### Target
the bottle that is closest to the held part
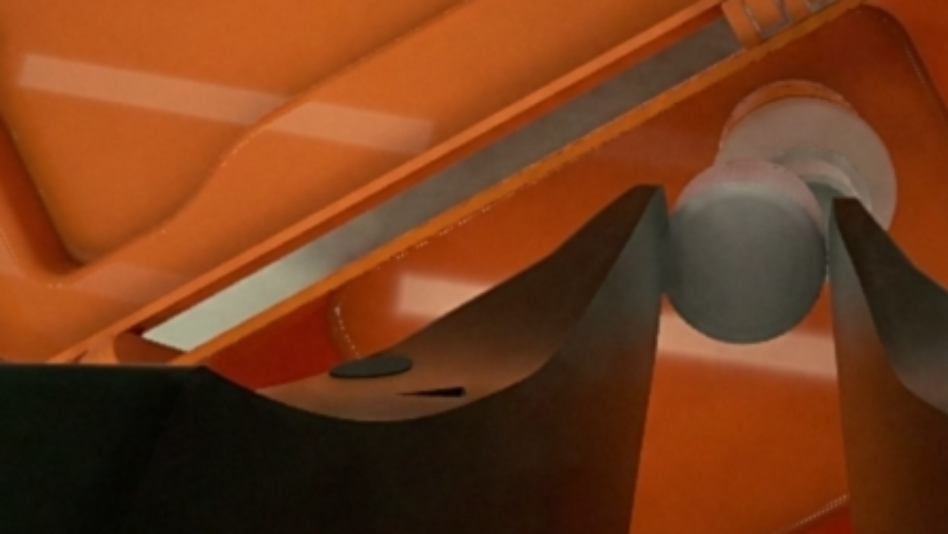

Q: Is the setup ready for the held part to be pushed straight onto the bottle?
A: Not yet. Shift the held part 13 mm right and 4 mm down in the image. Then push it straight on.
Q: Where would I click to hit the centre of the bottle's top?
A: (811, 229)
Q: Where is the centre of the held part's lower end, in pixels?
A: (746, 235)
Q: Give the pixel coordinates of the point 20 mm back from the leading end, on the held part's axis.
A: (742, 265)
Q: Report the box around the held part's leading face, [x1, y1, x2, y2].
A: [669, 158, 824, 309]
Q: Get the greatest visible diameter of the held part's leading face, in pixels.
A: 155 px
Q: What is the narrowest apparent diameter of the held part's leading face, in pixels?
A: 150 px
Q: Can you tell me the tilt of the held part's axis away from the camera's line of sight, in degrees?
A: 14°
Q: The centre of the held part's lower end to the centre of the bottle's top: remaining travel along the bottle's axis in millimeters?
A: Unclear from nearly end-on: about 7 to 26 mm. A look from the side would settle it.
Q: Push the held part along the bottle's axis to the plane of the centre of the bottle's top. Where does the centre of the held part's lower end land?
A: (748, 212)
